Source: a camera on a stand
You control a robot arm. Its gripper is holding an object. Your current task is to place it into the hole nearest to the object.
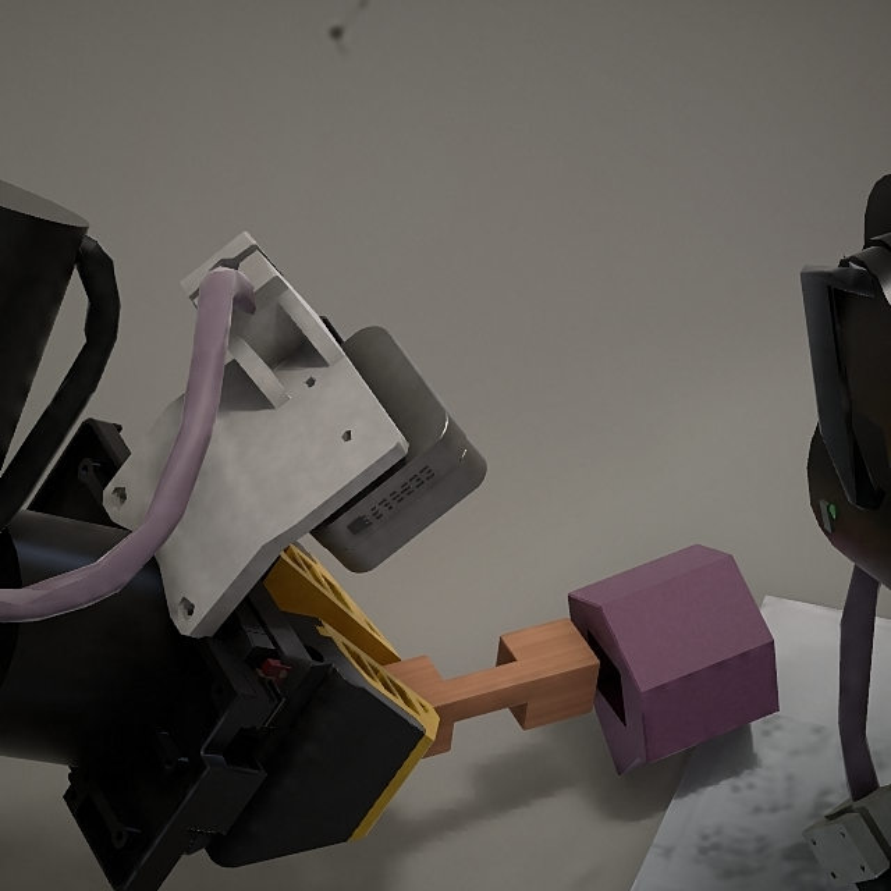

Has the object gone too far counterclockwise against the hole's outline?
No
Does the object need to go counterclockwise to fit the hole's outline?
Yes
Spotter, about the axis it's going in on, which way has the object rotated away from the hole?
Clockwise
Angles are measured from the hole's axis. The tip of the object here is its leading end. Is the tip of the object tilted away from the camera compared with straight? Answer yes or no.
yes
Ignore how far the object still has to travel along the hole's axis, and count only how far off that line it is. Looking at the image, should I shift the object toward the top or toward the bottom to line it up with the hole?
Shift it toward the bottom of the image.
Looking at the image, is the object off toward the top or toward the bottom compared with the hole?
It's off toward the top of the image.
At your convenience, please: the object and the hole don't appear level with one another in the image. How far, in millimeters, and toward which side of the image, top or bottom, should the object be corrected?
Toward the bottom, 6 mm
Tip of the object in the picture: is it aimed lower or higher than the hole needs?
lower
